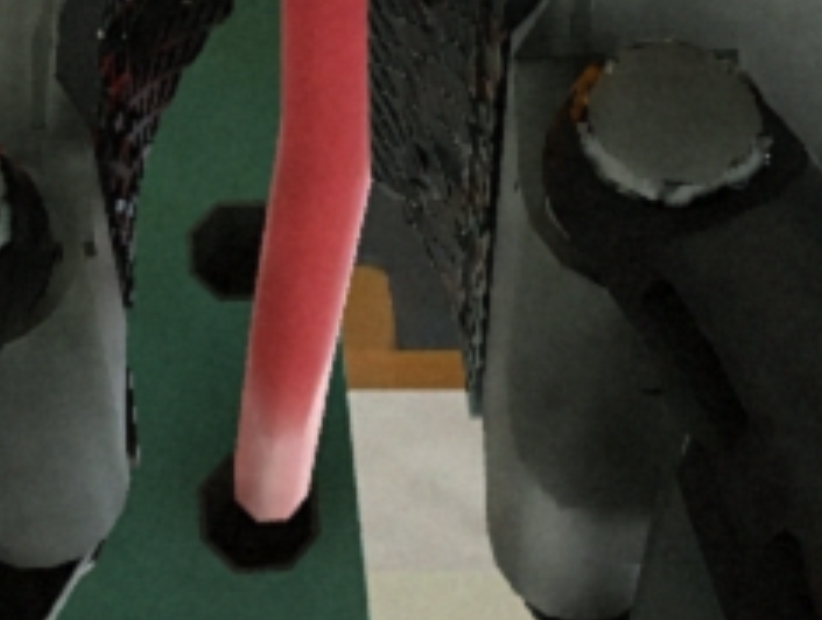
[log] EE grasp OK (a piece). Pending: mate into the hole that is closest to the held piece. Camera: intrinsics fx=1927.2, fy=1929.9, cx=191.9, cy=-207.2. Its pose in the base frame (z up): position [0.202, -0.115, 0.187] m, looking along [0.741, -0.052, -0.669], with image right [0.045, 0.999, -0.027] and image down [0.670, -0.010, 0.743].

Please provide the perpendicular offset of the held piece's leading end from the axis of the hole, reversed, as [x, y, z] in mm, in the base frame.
[0.0, -1.6, 0.2]

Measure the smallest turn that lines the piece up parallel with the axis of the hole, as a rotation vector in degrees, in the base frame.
[0, 0, 1]

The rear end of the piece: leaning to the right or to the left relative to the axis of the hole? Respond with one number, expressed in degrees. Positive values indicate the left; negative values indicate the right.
-1

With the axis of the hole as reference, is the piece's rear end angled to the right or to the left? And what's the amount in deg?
Right, 1°

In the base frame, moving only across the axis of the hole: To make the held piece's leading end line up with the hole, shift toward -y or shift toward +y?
-y

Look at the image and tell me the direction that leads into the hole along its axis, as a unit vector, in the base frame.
[1.00, 0.00, 0.00]

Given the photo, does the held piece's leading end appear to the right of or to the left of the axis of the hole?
Right

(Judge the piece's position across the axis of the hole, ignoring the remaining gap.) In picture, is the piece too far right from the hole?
Yes

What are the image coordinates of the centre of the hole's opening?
(258, 510)

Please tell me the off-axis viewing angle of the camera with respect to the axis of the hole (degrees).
22°

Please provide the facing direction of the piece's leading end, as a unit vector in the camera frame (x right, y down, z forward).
[0.03, 0.67, 0.74]

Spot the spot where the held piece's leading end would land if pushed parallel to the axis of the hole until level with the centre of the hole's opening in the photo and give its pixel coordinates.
(271, 509)

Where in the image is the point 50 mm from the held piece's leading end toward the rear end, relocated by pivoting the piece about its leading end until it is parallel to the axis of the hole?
(262, 278)

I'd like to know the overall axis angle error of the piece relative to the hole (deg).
1°
